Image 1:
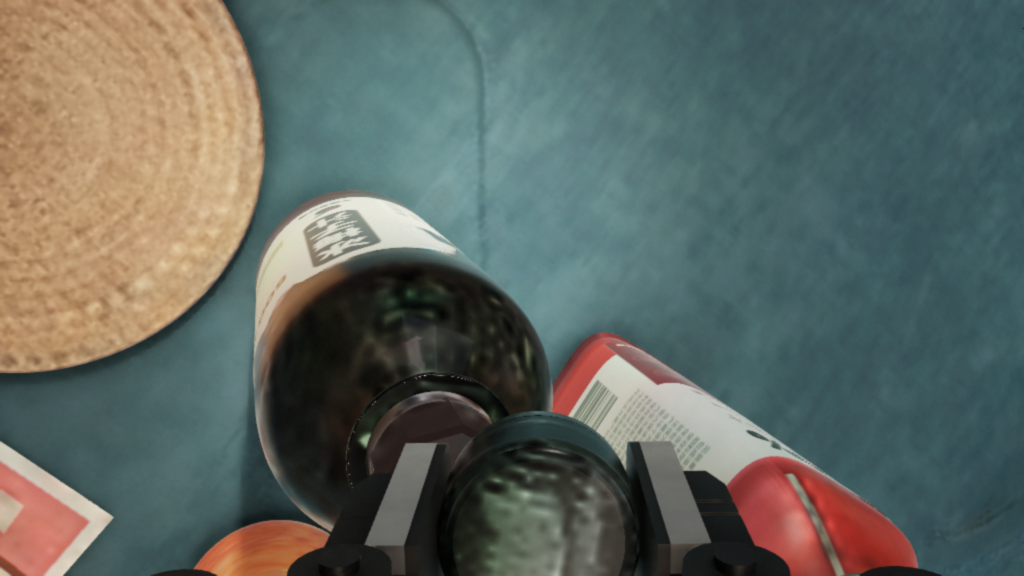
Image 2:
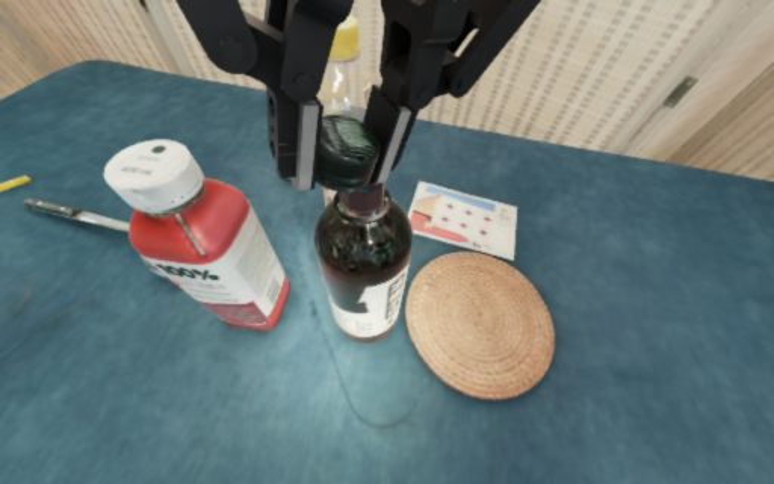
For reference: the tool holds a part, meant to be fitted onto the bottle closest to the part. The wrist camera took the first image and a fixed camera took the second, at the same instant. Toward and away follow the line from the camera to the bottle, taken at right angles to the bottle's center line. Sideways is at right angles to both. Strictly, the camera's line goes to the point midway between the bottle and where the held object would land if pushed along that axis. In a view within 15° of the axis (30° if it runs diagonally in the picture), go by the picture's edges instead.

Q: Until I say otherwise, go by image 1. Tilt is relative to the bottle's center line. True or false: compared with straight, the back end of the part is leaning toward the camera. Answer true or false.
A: true

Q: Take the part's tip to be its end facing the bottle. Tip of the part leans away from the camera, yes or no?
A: Yes

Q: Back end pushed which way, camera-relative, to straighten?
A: Away from the camera.

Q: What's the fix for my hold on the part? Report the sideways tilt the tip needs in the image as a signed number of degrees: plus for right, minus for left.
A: -11°

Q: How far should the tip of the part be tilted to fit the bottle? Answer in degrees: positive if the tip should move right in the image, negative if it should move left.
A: -11°

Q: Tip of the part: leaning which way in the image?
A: Right

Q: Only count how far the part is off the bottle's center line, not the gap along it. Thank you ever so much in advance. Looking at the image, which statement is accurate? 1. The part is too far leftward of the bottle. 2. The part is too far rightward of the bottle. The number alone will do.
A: 2

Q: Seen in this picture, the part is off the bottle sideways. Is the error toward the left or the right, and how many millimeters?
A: Toward the right, 12 mm
